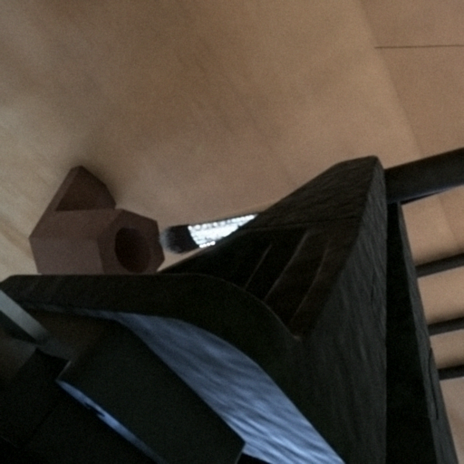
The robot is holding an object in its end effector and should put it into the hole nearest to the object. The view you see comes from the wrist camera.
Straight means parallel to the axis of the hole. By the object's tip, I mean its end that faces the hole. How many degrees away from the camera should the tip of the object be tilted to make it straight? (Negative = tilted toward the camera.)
4.7°
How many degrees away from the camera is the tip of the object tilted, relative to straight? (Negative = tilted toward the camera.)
-4.7°
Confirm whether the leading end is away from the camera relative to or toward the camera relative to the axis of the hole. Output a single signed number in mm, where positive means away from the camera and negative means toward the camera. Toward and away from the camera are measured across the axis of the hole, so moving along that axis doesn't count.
+8.5
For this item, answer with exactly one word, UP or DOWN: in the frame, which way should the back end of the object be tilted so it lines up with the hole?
DOWN
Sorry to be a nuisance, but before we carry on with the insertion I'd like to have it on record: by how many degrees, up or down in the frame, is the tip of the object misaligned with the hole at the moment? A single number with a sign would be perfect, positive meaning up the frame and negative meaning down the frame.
-12.1°
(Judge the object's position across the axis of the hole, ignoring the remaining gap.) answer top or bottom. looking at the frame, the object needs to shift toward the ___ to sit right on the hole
bottom
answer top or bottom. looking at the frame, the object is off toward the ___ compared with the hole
top
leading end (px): (162, 244)
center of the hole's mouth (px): (133, 250)
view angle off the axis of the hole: 35.2°
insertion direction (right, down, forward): [-0.73, -0.01, 0.68]
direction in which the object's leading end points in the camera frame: [-0.78, 0.20, 0.60]
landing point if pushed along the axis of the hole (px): (155, 244)
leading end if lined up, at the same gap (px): (140, 251)
